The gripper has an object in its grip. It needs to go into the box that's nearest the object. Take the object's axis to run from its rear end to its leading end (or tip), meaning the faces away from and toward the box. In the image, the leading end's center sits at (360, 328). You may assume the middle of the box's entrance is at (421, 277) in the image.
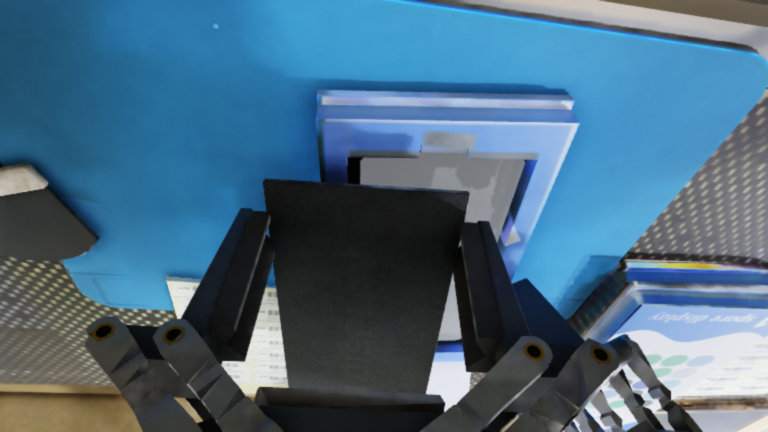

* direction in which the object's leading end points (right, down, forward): [0.02, -0.60, 0.80]
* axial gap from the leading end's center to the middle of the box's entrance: 31.3 mm
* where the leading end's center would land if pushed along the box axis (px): (360, 277)
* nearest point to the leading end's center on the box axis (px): (427, 328)

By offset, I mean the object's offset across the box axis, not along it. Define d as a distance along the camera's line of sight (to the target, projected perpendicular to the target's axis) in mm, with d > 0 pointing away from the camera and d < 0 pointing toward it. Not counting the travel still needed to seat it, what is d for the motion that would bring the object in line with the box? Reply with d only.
3.4

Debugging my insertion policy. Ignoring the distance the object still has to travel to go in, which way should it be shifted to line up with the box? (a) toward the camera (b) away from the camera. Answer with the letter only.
b

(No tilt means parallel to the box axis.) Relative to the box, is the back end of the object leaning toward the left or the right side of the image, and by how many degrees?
Toward the left side, 3 degrees

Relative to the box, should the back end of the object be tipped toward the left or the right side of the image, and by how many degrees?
Toward the right side, 3 degrees

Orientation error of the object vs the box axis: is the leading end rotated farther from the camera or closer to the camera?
farther

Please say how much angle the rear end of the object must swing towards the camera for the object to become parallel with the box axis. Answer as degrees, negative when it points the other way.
-9

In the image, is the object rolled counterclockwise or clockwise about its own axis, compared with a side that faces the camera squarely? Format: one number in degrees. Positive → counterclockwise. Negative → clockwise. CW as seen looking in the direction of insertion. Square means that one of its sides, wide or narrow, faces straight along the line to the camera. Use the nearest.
1

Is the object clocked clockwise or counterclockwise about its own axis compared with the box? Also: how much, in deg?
1° clockwise
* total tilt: 10°
